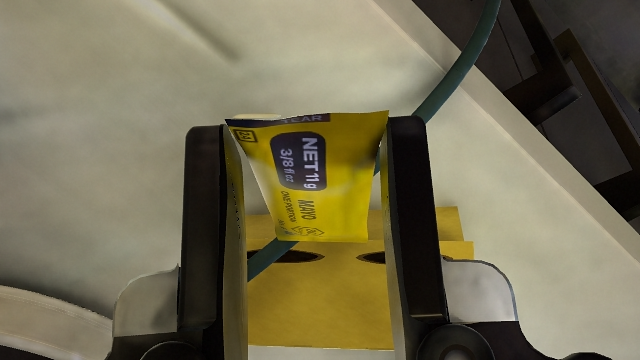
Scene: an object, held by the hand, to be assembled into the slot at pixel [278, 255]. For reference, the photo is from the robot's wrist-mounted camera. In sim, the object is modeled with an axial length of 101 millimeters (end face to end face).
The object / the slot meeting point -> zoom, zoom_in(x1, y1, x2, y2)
zoom_in(120, 0, 480, 360)
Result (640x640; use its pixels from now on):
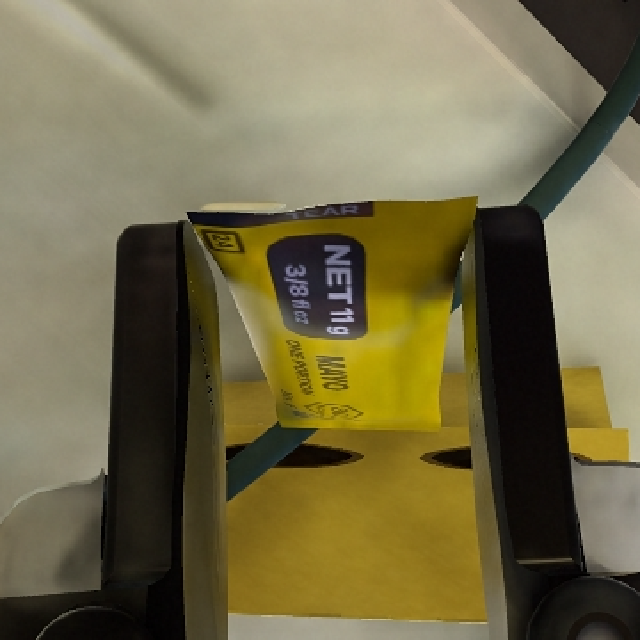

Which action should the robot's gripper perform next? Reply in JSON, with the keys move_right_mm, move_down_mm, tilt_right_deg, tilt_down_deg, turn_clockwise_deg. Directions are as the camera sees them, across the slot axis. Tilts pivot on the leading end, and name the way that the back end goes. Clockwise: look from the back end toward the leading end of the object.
{"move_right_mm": -20.6, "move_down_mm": -0.3, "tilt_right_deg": -6, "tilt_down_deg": 3, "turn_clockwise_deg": 0}
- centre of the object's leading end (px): [360, 428]

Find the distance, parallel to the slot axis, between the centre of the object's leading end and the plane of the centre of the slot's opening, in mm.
Unclear from nearly end-on: about 11 to 35 mm. A look from the side would help.
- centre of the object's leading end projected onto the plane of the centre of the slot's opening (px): [377, 453]
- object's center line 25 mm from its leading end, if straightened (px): [341, 400]
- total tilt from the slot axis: 6°
